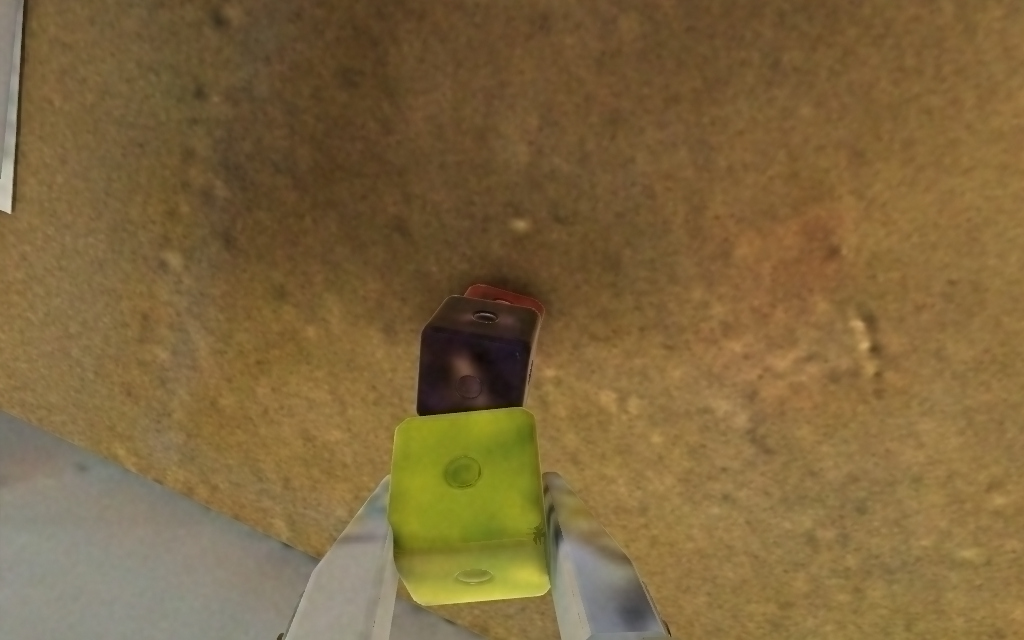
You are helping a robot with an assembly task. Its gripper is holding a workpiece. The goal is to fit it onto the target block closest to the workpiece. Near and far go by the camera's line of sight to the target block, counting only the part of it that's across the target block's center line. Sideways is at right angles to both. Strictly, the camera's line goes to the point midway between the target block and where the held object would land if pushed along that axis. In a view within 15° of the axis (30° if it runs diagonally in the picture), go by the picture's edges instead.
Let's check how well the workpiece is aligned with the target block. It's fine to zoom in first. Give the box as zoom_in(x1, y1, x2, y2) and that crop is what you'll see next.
zoom_in(270, 210, 700, 640)
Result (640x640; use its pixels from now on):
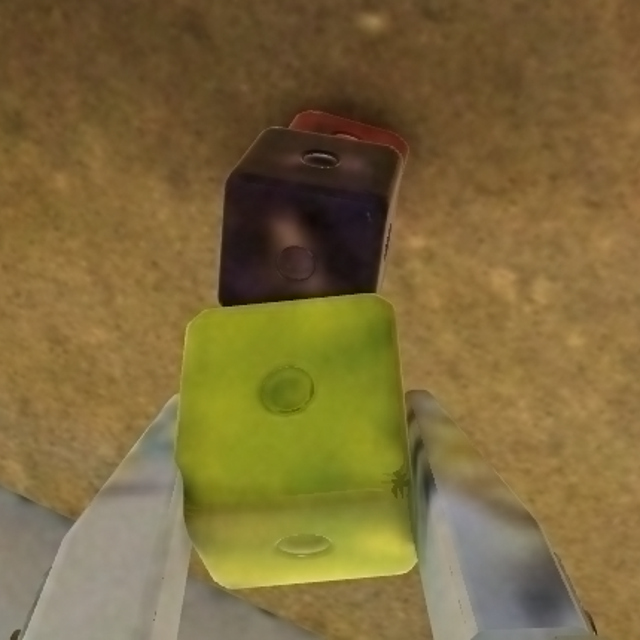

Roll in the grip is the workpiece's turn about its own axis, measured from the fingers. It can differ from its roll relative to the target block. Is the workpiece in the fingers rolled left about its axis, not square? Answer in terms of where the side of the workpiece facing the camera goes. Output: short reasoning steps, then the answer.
Across its leading end, its midline runs from (208, 359) to (396, 341)
Square in the fingers, that would run from (206, 351) to (396, 349)
So it's rolled about 9° left
=> yes

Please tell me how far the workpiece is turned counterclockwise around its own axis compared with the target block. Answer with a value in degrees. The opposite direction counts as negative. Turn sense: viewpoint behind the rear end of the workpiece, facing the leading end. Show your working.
Across its leading end, its midline runs from (208, 359) to (396, 341)
Matched to the target block, that would run from (206, 349) to (395, 350)
So it's rolled about 11° counterclockwise
=> 11

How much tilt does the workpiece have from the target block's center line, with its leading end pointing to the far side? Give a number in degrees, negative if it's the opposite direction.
-19

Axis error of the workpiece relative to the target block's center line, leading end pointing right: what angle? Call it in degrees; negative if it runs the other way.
-19

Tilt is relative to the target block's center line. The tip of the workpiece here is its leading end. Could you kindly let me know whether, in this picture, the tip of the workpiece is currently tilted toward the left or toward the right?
The tip is tilted toward the left.

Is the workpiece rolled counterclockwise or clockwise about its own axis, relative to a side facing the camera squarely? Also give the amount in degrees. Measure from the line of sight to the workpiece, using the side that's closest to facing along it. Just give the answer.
8 degrees counterclockwise
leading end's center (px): (302, 350)
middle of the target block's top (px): (296, 264)
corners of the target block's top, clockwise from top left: (224, 179), (383, 207), (364, 344), (216, 316)
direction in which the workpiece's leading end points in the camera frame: [-0.05, -0.72, 0.70]
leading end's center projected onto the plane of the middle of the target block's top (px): (334, 267)
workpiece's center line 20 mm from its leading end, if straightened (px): (275, 419)
